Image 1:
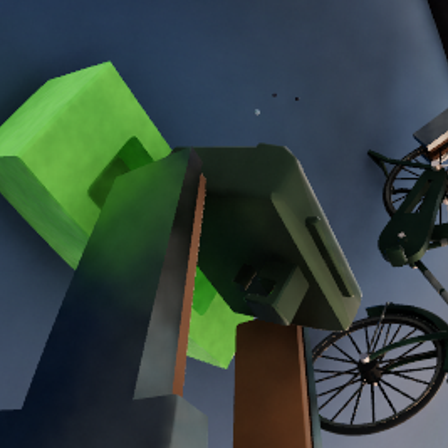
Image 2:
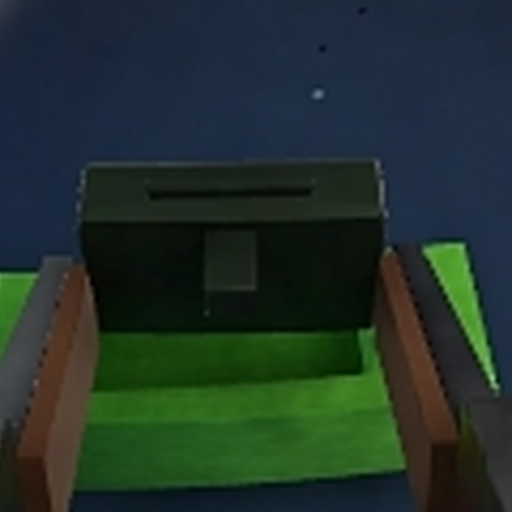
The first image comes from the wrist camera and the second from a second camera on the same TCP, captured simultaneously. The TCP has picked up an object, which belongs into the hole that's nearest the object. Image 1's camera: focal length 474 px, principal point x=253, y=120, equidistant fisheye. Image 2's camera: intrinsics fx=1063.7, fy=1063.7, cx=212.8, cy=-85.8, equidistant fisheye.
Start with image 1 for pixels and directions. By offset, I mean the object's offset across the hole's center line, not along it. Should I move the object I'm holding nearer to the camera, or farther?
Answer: I should move it nearer.
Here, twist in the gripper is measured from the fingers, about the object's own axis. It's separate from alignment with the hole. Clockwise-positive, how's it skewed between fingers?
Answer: +2°
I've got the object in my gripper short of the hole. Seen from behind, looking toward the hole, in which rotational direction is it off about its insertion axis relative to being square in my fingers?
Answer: Clockwise
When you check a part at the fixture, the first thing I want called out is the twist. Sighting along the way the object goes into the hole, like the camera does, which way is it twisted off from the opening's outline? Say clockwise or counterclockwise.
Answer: clockwise
